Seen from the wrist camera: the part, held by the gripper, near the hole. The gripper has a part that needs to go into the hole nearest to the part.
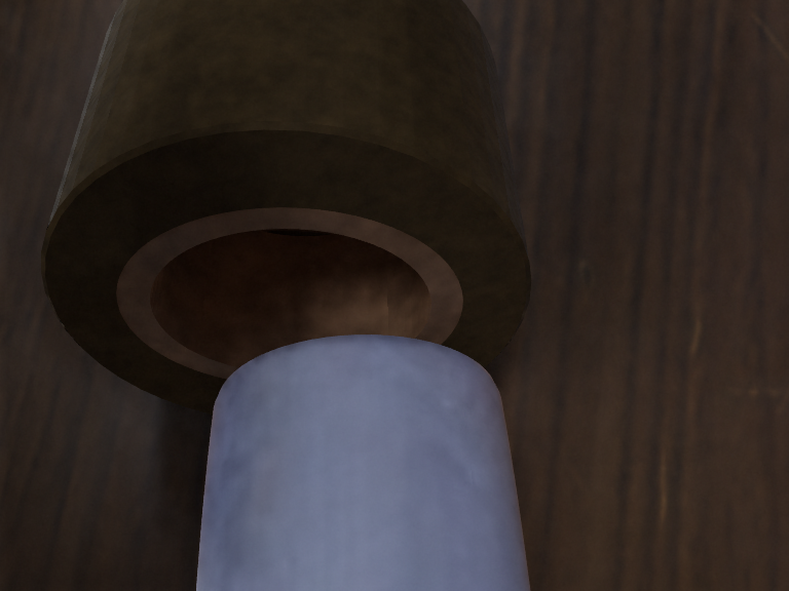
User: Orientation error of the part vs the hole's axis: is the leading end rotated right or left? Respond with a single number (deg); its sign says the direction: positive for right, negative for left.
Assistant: -1
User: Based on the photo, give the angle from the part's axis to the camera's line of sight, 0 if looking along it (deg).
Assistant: 58 degrees
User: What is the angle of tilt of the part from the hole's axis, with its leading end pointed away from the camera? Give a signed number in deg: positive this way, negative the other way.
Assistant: 1
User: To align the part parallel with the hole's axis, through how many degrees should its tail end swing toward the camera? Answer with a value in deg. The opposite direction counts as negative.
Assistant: -1
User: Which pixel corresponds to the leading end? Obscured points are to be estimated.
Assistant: (358, 401)
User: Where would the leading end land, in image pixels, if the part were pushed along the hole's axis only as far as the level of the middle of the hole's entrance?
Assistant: (358, 323)
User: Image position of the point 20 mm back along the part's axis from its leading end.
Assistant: (363, 558)
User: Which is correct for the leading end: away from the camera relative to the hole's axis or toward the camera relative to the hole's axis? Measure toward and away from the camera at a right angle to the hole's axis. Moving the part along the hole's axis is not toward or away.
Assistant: away
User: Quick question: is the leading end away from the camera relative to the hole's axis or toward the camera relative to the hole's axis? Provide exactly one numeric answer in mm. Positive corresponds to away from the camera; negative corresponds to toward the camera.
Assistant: 2.8
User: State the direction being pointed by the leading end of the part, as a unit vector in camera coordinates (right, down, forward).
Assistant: [-0.05, -0.78, 0.63]
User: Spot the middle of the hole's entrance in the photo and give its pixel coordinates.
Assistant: (292, 309)
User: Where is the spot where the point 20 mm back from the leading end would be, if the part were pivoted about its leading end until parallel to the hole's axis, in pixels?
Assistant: (359, 559)
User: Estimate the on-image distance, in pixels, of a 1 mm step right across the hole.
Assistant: 7.8
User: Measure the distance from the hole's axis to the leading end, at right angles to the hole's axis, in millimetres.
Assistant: 9.1 mm
